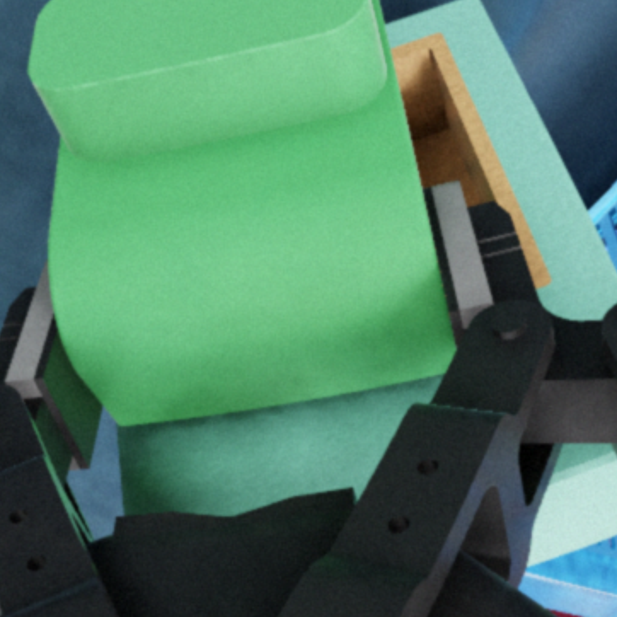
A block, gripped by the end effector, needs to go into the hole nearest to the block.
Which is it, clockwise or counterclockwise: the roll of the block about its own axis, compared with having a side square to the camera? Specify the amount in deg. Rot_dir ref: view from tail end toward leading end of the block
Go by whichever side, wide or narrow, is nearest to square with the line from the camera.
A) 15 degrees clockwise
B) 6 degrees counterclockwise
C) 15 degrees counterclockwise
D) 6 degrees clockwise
A
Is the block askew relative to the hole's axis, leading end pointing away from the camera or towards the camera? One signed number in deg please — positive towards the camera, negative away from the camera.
0
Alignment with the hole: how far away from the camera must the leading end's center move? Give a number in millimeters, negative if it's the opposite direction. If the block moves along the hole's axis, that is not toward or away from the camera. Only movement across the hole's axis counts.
15.6
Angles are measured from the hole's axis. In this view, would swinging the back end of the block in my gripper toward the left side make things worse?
No
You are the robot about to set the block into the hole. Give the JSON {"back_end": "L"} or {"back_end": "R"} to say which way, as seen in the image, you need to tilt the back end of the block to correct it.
{"back_end": "L"}
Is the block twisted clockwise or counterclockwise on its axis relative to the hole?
clockwise
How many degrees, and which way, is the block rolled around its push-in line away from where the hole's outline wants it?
6° clockwise.
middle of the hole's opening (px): (321, 200)
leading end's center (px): (274, 265)
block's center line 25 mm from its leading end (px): (242, 189)
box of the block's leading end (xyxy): [117, 118, 460, 426]
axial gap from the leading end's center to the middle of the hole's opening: 5.6 mm
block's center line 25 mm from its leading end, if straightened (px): (238, 191)
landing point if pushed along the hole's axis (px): (281, 280)
